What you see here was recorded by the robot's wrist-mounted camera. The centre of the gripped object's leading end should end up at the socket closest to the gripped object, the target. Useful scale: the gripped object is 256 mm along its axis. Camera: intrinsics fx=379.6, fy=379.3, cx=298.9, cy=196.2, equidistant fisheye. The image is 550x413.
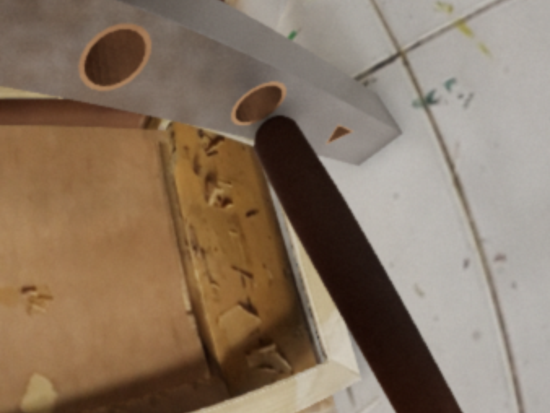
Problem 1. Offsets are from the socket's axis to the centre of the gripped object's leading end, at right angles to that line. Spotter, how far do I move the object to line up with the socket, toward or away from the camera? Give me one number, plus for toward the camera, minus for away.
+14.1 mm
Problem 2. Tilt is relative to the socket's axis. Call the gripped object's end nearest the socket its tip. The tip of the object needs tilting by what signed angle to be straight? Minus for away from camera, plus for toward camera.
+13°
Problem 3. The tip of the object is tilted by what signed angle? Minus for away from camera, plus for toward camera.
-13°
